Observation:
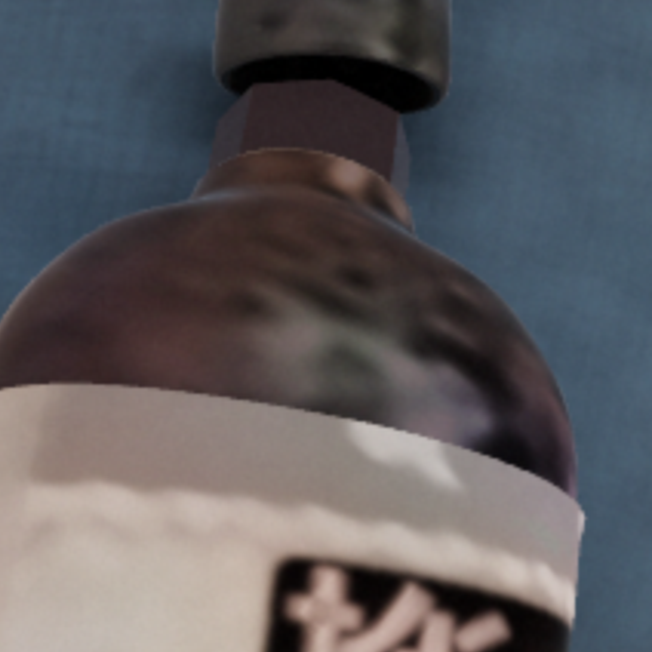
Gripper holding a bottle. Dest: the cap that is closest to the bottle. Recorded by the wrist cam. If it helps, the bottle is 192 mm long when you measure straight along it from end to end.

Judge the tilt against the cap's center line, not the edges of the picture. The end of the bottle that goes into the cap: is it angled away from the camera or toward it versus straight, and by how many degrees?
Away from the camera, 24°
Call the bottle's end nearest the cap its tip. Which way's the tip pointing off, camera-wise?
Away from the camera.
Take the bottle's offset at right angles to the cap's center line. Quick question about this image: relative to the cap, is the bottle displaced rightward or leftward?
It's displaced leftward.
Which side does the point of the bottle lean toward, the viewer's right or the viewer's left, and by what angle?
The viewer's right, 4°
